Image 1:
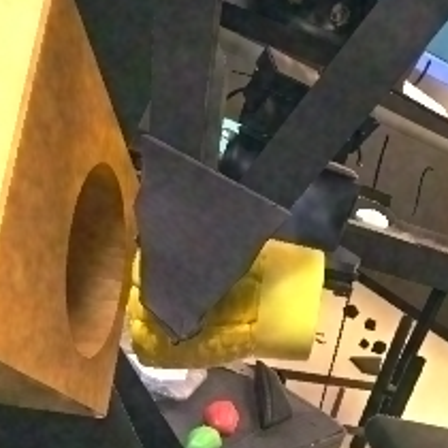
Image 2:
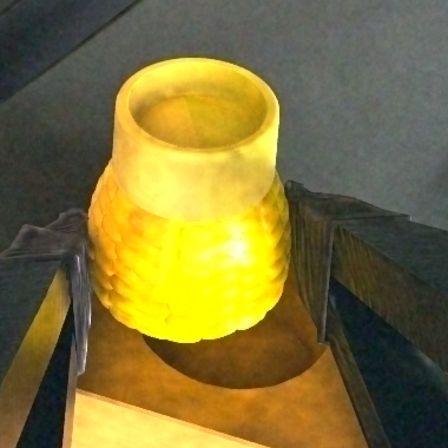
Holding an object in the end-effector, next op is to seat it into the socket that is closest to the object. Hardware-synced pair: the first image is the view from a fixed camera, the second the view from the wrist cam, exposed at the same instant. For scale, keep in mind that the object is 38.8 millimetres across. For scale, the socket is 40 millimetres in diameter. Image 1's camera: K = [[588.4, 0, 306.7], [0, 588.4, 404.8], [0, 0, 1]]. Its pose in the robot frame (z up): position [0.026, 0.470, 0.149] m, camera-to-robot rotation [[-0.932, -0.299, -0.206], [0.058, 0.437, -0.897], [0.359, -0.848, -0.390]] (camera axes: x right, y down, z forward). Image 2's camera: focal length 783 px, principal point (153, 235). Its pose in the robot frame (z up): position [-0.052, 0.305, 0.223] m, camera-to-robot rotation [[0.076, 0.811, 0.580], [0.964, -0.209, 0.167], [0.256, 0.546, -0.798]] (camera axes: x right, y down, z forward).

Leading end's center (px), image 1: (147, 282)
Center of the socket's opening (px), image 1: (99, 263)
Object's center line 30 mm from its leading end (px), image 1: (277, 301)
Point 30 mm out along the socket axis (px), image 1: (241, 286)
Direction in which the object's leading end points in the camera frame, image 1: [-0.99, -0.13, -0.08]
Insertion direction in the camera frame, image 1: [-0.99, -0.14, -0.08]
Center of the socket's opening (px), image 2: (233, 303)
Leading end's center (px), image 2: (185, 266)
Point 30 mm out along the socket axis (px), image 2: (250, 192)
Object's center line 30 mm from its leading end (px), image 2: (194, 146)
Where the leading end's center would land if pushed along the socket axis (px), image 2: (183, 293)
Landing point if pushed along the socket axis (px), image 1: (111, 276)
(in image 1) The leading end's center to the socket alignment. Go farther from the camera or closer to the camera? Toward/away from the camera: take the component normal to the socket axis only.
Closer
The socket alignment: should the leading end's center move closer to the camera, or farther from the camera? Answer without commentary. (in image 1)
Closer
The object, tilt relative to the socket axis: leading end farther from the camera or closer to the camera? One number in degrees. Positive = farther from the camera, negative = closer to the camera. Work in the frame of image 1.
0
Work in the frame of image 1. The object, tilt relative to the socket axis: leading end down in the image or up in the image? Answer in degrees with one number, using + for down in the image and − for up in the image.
1
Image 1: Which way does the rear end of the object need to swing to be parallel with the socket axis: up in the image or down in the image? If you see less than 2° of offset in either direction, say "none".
none
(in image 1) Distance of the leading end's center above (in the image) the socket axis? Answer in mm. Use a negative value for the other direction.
-2.5
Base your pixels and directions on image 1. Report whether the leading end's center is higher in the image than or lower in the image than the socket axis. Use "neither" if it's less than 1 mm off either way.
Lower
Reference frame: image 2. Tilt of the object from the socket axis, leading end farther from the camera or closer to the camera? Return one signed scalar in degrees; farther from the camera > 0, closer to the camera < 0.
1
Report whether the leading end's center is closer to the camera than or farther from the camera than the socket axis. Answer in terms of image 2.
Farther
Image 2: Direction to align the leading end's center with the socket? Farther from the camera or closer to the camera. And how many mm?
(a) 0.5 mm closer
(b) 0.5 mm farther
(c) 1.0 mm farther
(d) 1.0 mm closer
d
